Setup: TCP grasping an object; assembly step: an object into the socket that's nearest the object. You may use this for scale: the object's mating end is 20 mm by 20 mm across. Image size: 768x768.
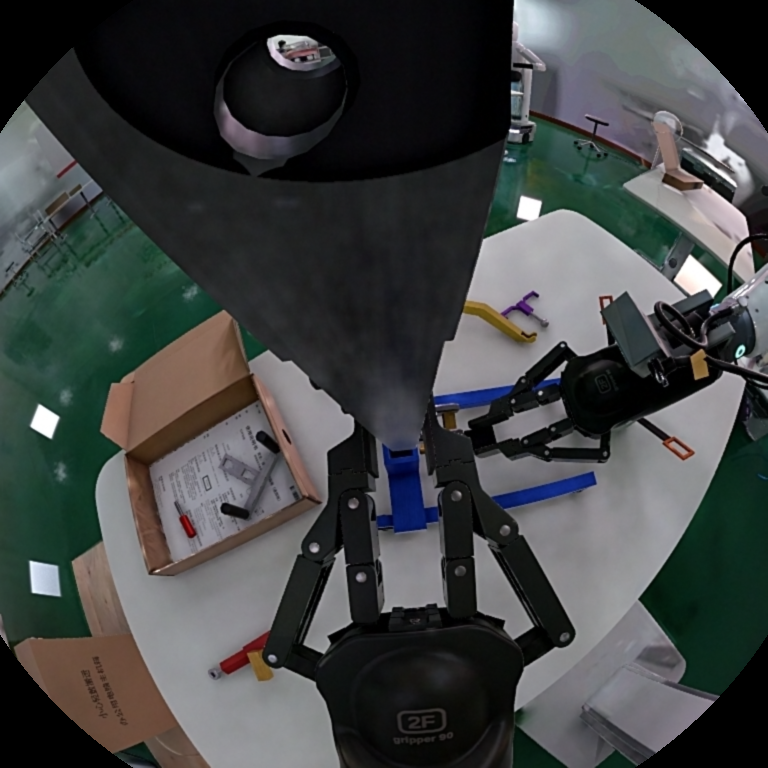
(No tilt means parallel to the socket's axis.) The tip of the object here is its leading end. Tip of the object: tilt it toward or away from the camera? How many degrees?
Toward, 14°
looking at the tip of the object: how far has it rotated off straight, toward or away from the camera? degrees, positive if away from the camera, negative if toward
+14°
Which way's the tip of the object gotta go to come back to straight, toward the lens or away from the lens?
Toward
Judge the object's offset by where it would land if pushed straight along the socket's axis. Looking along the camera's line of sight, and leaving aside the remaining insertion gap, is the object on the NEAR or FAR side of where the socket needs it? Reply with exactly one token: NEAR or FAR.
NEAR
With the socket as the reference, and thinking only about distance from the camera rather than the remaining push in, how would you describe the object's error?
Closer to the camera than the target
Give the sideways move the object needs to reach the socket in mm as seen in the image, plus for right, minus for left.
-3 mm
